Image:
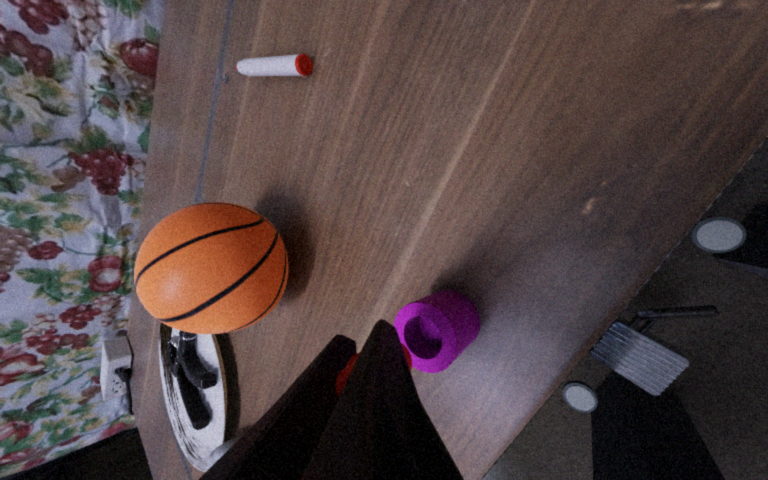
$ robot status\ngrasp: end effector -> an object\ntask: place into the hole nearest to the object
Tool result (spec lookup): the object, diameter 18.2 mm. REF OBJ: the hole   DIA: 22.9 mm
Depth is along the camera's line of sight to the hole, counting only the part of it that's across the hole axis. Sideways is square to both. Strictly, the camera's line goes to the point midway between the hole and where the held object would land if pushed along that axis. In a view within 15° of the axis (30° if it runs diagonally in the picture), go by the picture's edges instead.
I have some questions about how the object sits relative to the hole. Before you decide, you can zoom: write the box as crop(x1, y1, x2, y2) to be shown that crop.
crop(360, 270, 480, 390)
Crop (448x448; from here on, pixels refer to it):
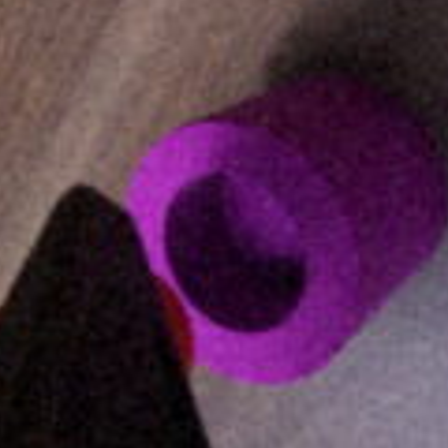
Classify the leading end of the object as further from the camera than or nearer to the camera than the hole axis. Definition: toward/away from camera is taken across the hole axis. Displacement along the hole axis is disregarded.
further
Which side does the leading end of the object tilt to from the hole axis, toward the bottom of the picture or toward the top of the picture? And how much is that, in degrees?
down, 1.2°
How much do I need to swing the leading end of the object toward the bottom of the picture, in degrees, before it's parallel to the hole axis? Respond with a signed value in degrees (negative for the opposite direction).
-1.2
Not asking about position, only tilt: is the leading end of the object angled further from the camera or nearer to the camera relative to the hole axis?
further
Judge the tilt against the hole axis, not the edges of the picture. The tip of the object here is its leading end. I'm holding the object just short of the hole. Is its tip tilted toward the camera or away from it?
Away from the camera.
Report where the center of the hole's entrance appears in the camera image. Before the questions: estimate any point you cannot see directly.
(231, 251)
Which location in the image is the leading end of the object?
(124, 338)
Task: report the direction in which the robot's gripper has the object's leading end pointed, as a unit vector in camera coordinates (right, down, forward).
[0.38, 0.18, 0.91]
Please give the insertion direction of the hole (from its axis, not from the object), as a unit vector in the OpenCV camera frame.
[0.59, -0.03, 0.80]
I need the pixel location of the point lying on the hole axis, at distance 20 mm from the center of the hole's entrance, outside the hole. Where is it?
(155, 301)
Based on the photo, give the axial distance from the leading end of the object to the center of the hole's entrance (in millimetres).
25.8 mm
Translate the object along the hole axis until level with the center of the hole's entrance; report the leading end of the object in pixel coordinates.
(226, 269)
